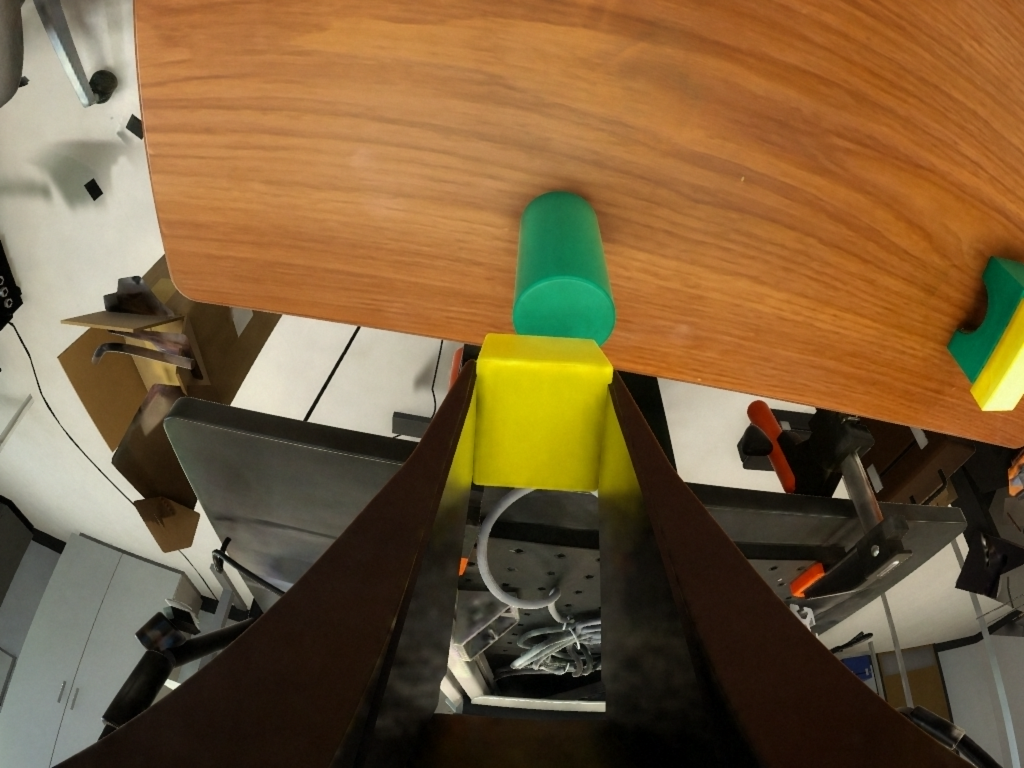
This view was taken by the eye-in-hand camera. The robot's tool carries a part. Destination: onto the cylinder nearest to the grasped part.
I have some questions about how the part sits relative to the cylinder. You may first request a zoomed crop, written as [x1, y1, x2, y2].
[390, 280, 700, 590]
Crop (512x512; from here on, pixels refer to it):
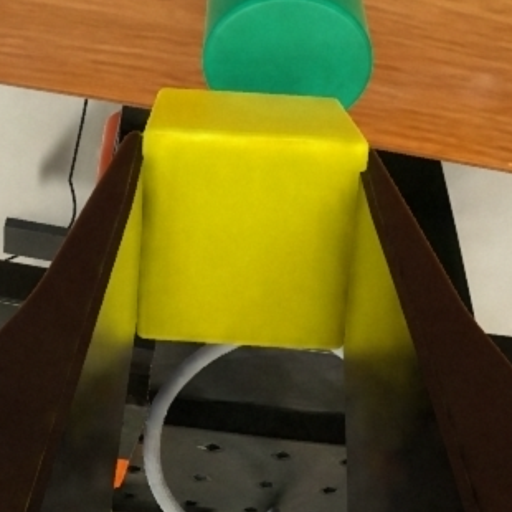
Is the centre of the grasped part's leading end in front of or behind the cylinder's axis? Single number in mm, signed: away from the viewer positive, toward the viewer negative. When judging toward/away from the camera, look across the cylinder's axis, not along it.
9.5
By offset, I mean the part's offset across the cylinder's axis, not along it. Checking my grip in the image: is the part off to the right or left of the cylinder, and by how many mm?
Left, 7.6 mm
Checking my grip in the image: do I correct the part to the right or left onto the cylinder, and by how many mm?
Right, 7.6 mm
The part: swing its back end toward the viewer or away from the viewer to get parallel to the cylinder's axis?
Away
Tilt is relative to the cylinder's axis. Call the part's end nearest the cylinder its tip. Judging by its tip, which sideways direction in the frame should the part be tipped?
Right
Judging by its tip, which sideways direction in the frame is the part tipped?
Left
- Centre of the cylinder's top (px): [288, 67]
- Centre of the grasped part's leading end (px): [242, 182]
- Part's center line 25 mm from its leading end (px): [245, 237]
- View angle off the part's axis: 17°
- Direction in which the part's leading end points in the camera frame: [0.03, -0.29, 0.96]
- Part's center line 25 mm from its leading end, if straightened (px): [239, 305]
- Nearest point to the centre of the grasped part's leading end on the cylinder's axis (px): [290, 138]
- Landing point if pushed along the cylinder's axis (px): [244, 110]
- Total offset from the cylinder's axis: 12.2 mm
